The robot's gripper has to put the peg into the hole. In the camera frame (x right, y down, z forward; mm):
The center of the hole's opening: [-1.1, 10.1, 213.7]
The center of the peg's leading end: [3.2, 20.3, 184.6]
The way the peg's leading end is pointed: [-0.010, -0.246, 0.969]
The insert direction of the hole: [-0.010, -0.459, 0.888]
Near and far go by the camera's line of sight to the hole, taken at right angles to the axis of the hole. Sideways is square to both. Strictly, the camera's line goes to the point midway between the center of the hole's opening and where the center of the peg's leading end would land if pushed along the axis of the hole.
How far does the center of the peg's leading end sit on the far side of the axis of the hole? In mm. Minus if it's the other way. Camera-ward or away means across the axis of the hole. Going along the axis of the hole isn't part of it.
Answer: -4.2

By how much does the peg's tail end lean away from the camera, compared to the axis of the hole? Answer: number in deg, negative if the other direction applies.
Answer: -13

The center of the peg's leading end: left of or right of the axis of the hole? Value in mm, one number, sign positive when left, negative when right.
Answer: -4.1
